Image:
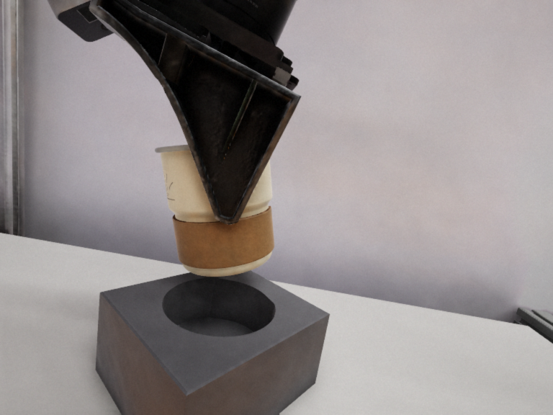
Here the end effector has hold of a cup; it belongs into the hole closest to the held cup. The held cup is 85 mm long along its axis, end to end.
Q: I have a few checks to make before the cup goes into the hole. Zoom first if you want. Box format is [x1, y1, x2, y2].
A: [80, 150, 320, 390]
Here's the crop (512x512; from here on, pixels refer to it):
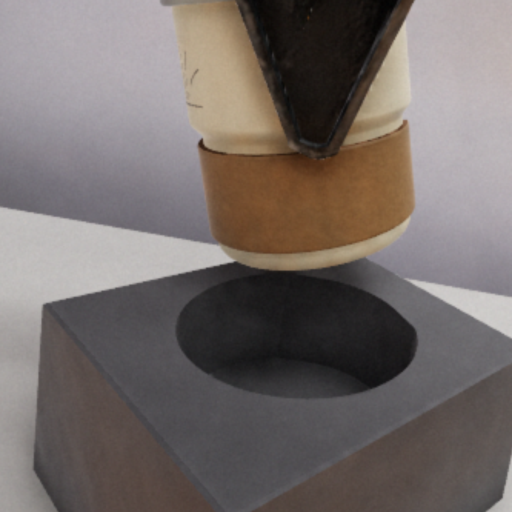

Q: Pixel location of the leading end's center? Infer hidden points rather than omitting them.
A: (317,234)

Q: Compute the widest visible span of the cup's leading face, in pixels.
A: 183 px

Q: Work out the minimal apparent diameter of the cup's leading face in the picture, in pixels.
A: 65 px

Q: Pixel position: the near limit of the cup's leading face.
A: (312,272)

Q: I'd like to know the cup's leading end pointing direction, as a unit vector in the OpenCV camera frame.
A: [0.07, 0.98, 0.20]

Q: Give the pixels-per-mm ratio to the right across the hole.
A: 3.3

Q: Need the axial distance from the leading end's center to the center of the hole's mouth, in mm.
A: 17 mm

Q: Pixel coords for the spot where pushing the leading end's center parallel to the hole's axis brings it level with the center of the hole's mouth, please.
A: (311,280)

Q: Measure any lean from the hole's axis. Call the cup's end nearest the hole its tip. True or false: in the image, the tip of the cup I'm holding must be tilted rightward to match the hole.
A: False

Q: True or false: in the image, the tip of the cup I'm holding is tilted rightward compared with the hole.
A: True

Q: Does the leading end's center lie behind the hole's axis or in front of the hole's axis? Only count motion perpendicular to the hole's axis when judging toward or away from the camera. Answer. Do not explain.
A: Behind
